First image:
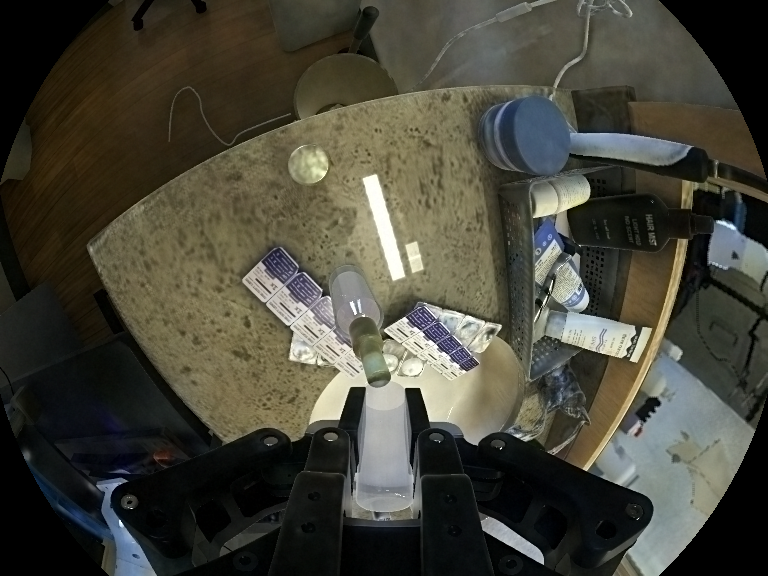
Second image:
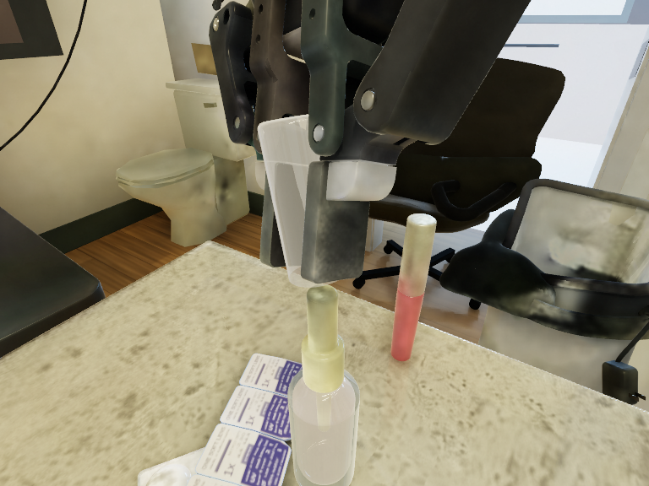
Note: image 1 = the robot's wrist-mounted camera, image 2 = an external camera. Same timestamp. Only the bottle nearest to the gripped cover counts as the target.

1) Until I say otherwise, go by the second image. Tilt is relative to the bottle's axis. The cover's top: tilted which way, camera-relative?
Away from the camera.
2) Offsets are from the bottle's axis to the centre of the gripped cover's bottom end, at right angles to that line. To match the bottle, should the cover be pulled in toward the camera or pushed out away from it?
Pushed out
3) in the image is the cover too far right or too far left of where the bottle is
too far left
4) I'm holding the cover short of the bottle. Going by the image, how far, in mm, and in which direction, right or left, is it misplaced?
2 mm, left
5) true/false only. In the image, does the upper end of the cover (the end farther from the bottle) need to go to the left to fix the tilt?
false
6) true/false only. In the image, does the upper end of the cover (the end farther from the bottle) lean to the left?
true
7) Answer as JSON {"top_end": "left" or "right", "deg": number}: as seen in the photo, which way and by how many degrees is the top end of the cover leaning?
{"top_end": "left", "deg": 8}
